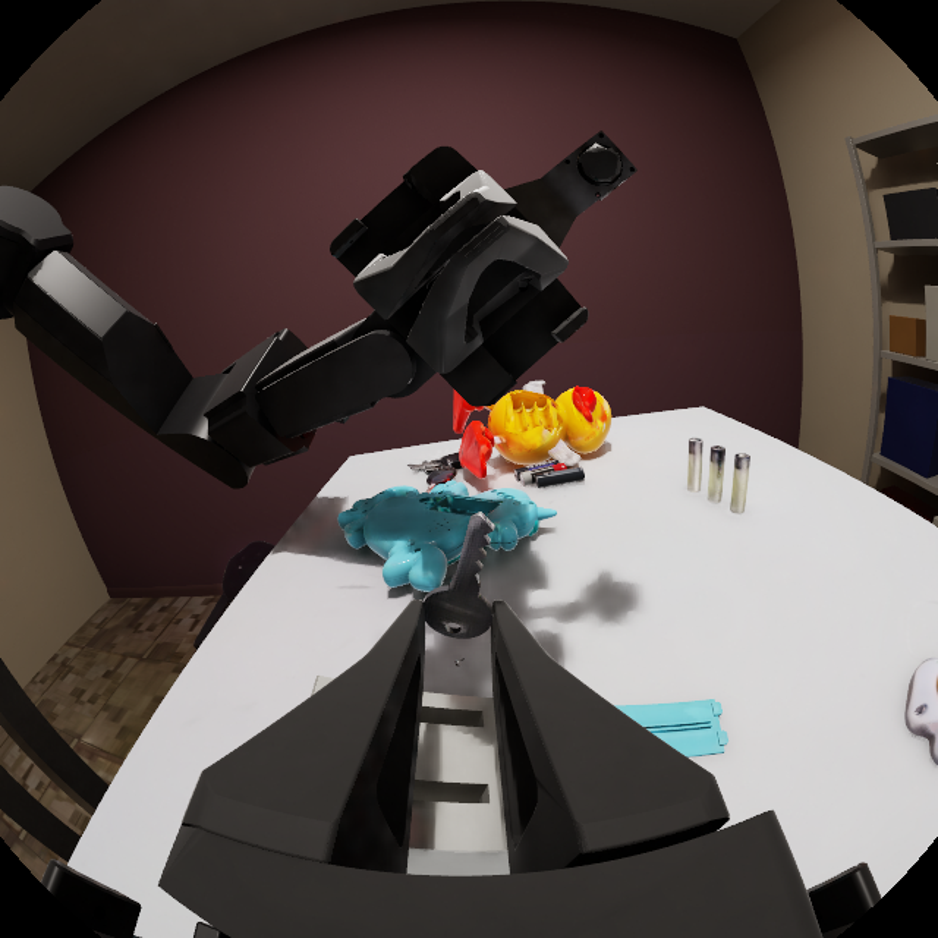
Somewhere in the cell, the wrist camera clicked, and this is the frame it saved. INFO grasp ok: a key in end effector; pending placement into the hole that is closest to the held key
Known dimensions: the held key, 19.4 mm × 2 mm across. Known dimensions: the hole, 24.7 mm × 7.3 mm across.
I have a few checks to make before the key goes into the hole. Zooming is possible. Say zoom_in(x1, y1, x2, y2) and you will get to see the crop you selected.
zoom_in(250, 450, 590, 790)
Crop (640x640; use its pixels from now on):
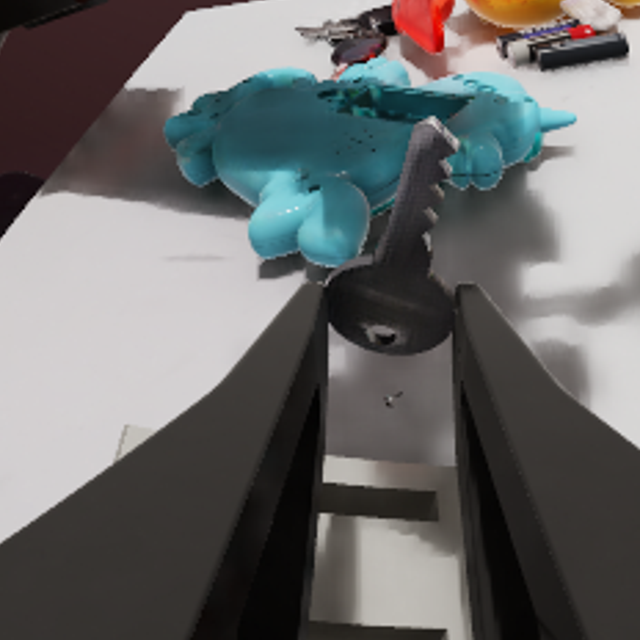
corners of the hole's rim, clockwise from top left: (305, 479), (436, 491), (439, 522), (303, 511)
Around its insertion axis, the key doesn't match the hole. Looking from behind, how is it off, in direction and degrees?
Clockwise by 9.1°
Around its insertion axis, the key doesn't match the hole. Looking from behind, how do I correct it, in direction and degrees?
Counter-clockwise by 9.1°
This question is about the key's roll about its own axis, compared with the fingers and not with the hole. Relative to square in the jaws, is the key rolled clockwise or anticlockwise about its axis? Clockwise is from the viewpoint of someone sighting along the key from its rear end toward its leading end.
clockwise
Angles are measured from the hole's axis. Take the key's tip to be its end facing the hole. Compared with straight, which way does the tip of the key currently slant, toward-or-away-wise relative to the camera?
Away from the camera
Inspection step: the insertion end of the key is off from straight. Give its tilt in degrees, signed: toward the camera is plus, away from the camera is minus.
-5.8°
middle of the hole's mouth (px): (371, 501)
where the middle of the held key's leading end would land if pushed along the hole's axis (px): (345, 493)
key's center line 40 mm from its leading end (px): (432, 136)
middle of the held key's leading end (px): (377, 347)
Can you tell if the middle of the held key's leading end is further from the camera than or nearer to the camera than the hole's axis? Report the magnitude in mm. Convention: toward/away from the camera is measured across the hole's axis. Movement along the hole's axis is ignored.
further, 1 mm
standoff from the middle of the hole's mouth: 40 mm
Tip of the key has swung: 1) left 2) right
1
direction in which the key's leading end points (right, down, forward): [-0.19, 0.87, 0.45]
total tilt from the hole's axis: 6.1°
